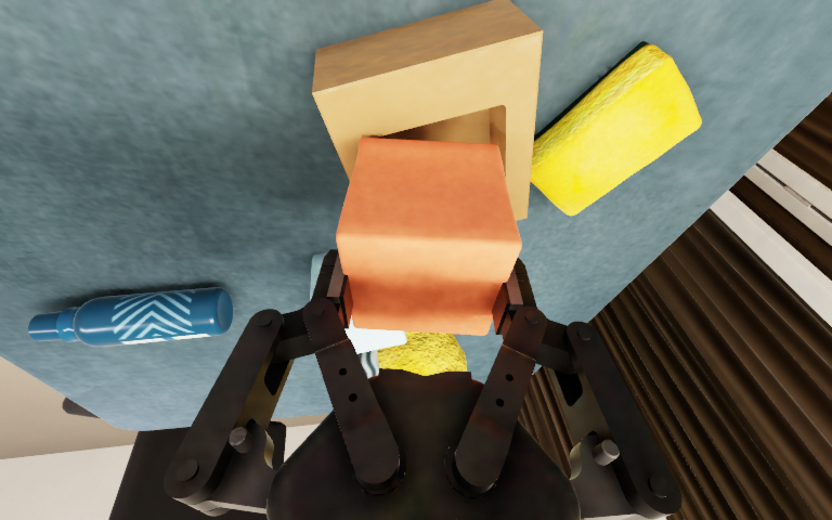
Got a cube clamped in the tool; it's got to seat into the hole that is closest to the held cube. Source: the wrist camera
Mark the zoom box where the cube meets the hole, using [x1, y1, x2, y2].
[240, 10, 550, 320]
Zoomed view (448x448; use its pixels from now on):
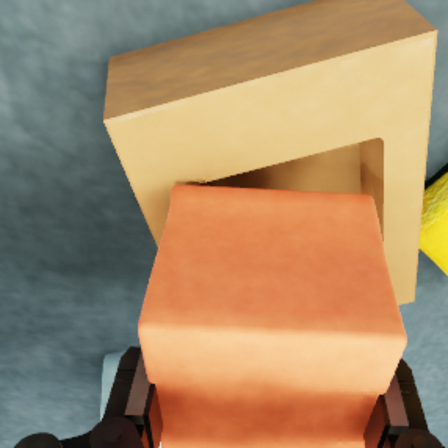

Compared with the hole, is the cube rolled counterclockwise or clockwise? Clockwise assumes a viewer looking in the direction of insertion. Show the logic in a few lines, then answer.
Across its leading end, its midline runs from (179, 262) to (353, 271)
Matched to the hole, that would run from (182, 278) to (355, 254)
So it's rolled about 13° clockwise
Final answer: clockwise

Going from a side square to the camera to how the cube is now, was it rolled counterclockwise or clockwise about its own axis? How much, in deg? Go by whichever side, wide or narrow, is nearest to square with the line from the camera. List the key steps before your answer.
Across its leading end, its midline runs from (179, 262) to (353, 271)
Square to the camera, that would run from (179, 266) to (354, 267)
So it's rolled about 3° clockwise
Final answer: clockwise, 3°

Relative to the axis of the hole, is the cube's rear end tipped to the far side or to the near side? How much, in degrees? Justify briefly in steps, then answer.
If it were straight, the cube would be seen about 41° from end-on
It's seen about 39° from end-on
Its rear end leans 41 - 39 = 2° to the near side, so its leading end points to the far side
Final answer: near side, 2°

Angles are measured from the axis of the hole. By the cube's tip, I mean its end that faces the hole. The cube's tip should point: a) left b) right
a
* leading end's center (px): (266, 266)
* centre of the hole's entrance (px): (293, 246)
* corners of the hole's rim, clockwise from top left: (177, 189), (384, 135), (382, 289), (225, 327)
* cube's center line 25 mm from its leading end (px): (266, 310)
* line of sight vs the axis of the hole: 39°
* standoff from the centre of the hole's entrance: 7.5 mm
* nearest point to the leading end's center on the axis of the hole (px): (296, 257)
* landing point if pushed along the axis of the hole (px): (263, 255)
